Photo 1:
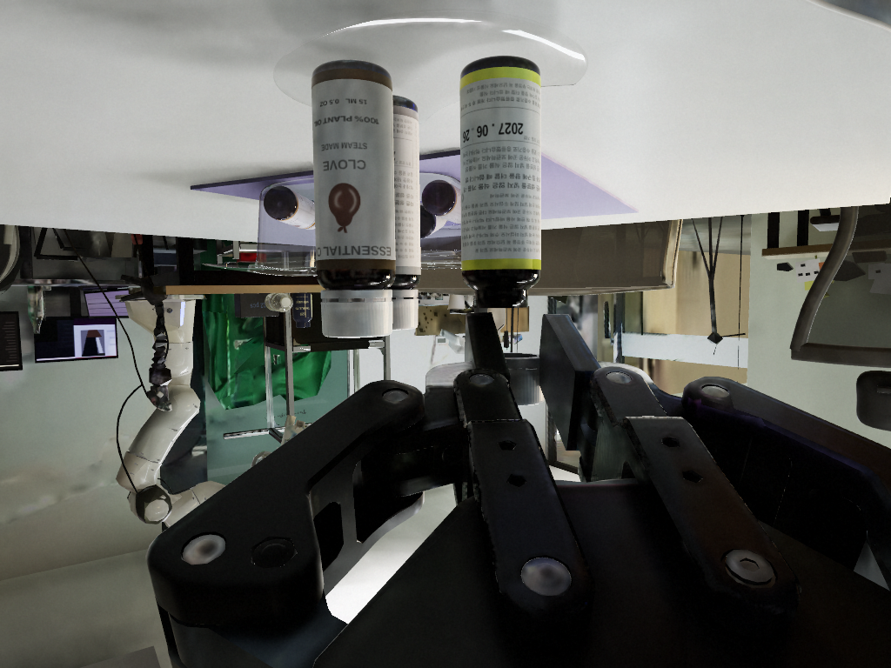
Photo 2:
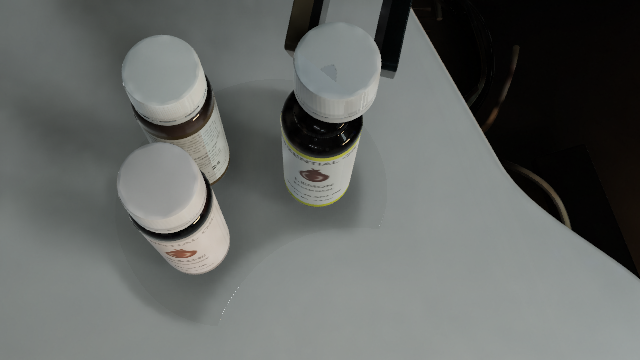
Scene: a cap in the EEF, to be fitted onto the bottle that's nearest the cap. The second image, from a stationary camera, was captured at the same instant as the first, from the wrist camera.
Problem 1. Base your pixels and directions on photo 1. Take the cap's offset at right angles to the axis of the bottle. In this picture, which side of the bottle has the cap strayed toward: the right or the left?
It has strayed toward the right.
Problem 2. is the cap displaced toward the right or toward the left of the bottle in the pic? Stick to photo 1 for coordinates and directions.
toward the right
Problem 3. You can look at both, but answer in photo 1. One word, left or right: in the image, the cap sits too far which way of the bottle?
right
